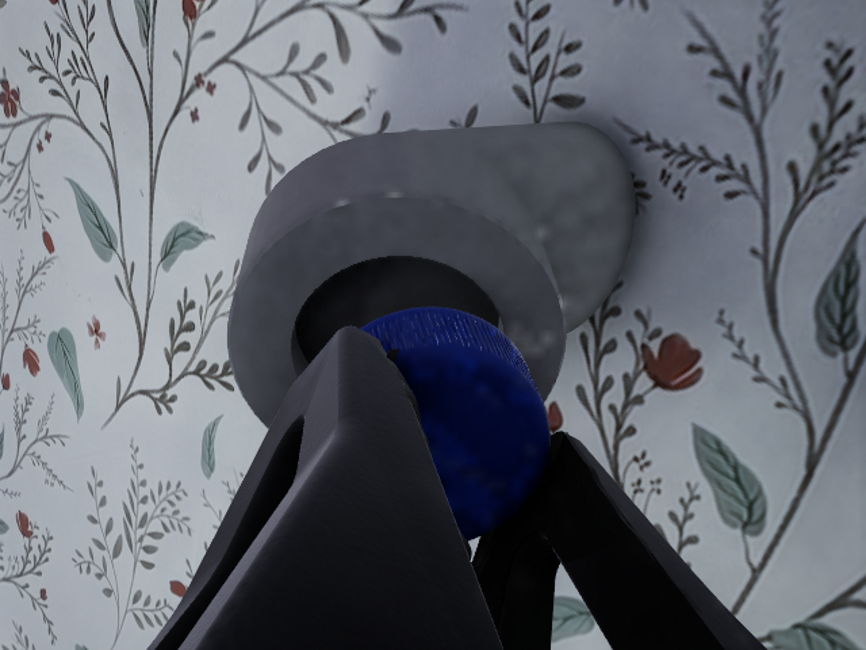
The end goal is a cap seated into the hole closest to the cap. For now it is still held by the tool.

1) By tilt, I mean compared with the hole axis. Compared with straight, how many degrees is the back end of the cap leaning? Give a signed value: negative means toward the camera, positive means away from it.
-8°
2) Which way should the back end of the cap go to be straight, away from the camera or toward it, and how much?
Away from the camera, 8 degrees.
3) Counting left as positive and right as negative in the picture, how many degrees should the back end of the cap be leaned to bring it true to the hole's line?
6°
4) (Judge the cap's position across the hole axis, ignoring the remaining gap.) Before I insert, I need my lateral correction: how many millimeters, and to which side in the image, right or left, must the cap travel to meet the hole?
3.1 mm, left
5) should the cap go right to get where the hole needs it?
no
